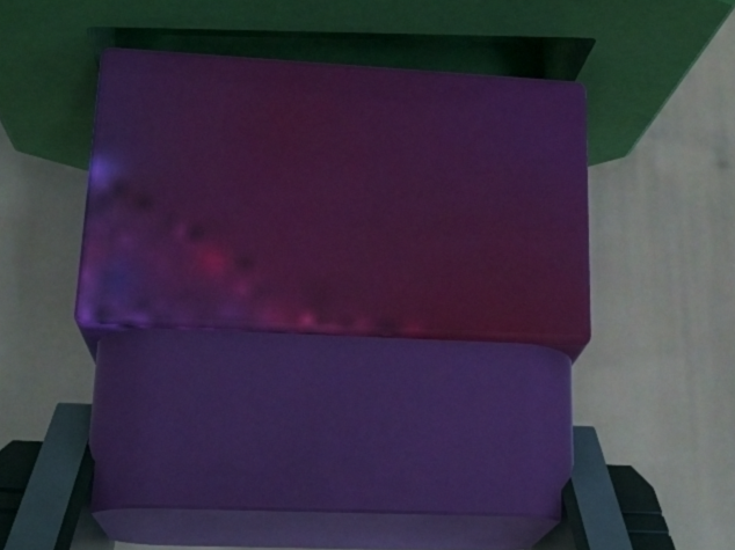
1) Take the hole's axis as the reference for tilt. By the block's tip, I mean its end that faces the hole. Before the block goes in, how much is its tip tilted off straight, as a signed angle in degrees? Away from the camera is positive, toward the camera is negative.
+5°

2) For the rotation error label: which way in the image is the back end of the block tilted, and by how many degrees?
Left, 3°

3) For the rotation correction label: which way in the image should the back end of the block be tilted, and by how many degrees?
Right, 3°

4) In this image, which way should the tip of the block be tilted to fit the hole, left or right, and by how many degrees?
Left, 3 degrees
